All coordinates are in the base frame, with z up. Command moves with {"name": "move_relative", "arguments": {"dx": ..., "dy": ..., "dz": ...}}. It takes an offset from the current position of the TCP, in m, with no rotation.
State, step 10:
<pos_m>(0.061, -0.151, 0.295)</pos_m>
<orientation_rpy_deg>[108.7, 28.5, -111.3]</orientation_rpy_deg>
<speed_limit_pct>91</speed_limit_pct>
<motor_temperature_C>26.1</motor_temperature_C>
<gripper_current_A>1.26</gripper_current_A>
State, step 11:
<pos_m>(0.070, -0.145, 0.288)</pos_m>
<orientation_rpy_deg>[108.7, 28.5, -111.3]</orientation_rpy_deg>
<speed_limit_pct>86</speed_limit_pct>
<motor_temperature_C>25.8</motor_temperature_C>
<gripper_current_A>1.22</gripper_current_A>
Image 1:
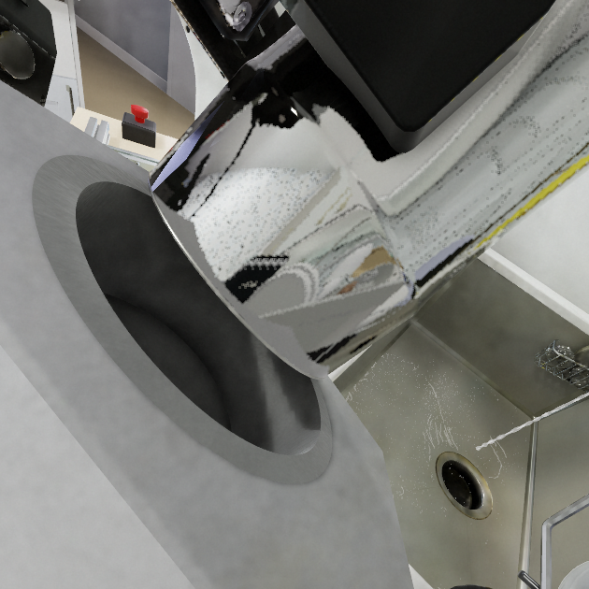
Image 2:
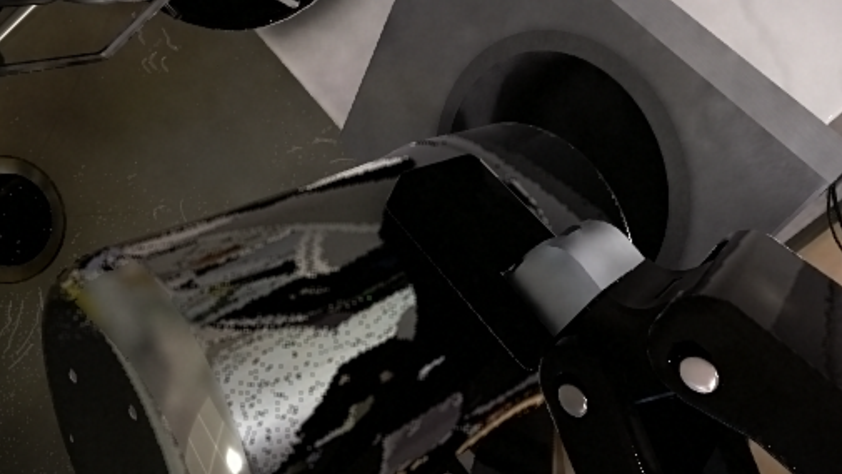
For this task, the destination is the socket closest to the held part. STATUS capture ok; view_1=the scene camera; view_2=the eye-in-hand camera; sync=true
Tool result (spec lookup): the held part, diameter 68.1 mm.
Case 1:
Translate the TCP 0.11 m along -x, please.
{"name": "move_relative", "arguments": {"dx": -0.110, "dy": 0.000, "dz": 0.000}}

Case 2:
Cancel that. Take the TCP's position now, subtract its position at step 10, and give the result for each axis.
(0.009, 0.006, -0.007)
